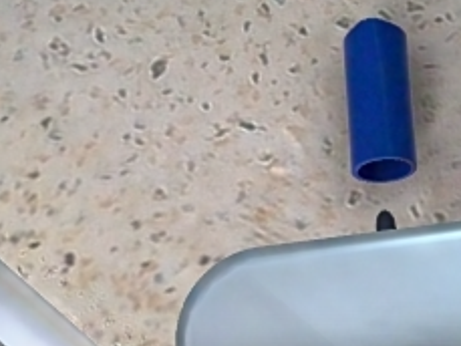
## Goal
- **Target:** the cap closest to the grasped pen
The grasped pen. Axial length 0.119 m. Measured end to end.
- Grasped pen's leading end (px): (384, 210)
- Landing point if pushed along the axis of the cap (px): (380, 156)
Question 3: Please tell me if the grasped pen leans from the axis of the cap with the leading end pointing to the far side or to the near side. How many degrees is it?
4° to the near side
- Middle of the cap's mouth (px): (384, 170)
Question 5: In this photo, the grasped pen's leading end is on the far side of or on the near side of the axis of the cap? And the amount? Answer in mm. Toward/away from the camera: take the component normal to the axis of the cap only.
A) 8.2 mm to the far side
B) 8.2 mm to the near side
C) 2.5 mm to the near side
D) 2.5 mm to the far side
B
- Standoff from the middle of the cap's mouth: 12.3 mm
